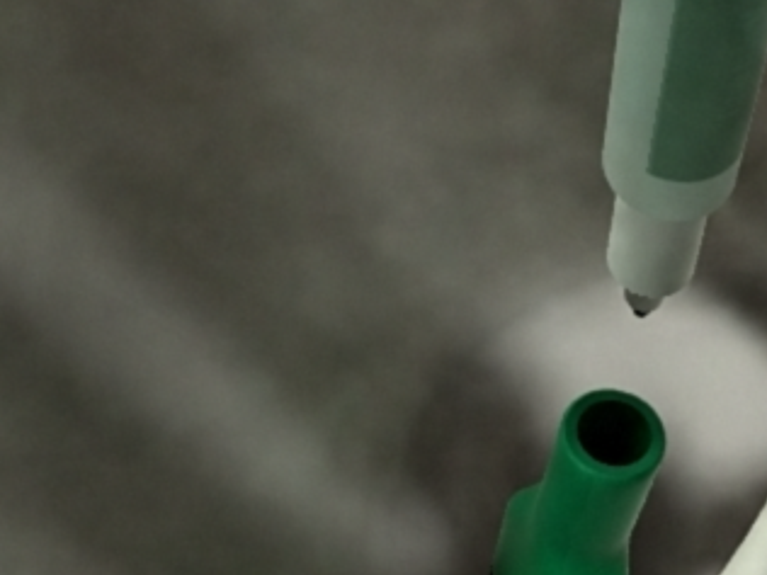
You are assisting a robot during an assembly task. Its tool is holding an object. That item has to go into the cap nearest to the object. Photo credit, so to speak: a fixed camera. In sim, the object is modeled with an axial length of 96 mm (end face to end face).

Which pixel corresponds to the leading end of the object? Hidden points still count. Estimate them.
(640, 313)
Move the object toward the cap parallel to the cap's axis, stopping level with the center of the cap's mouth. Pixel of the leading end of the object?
(597, 438)
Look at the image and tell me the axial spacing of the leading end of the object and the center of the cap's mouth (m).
0.0214 m
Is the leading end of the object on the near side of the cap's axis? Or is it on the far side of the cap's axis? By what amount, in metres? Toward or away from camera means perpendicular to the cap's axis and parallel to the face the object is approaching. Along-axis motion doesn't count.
near side, 0.0011 m
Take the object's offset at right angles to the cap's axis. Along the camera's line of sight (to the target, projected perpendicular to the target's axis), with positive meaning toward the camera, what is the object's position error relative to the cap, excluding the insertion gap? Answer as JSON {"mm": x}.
{"mm": 1.1}
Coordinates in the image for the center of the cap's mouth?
(614, 433)
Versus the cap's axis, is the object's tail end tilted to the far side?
no
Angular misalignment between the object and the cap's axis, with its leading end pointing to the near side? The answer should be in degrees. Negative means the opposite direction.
-4
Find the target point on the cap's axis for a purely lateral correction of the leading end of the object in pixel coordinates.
(658, 308)
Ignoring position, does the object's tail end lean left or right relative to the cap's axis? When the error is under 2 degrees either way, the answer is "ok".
left
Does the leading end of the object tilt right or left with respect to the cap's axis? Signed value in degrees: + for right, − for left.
4
